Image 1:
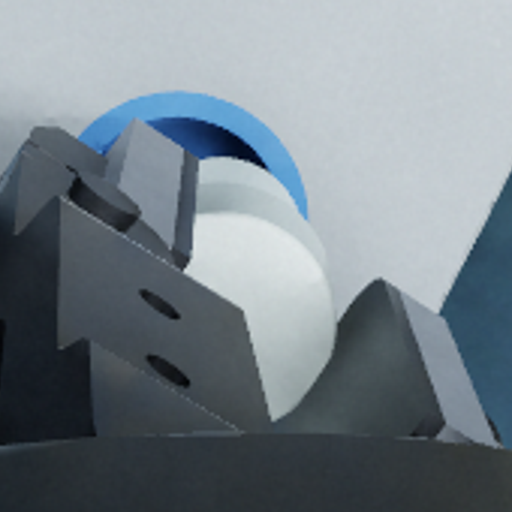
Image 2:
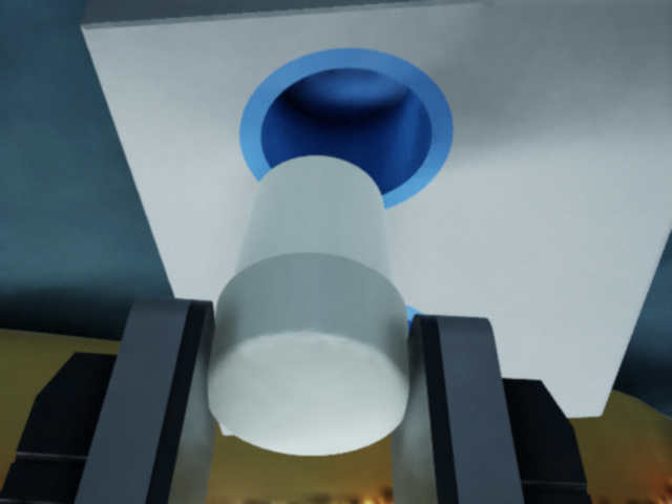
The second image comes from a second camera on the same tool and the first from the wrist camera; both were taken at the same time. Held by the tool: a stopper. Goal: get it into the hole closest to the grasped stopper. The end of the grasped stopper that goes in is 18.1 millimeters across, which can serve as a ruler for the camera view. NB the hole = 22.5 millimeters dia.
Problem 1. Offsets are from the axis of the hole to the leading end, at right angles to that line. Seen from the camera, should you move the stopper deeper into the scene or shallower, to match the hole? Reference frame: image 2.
Shallower

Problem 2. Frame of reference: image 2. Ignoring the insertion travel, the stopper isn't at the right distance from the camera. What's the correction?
Bring it closer to the camera.

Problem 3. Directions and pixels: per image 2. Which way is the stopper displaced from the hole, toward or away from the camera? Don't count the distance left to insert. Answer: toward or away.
away

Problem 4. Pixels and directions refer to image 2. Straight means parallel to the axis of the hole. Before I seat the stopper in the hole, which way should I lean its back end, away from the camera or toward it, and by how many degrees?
Away from the camera, by 4 degrees.

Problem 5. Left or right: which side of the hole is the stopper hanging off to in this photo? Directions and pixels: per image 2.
left

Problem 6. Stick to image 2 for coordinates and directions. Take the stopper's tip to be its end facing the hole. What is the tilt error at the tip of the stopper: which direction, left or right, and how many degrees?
Right, 2°

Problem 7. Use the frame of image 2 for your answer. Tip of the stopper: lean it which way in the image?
Left

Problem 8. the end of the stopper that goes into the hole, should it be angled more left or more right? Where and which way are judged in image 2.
left
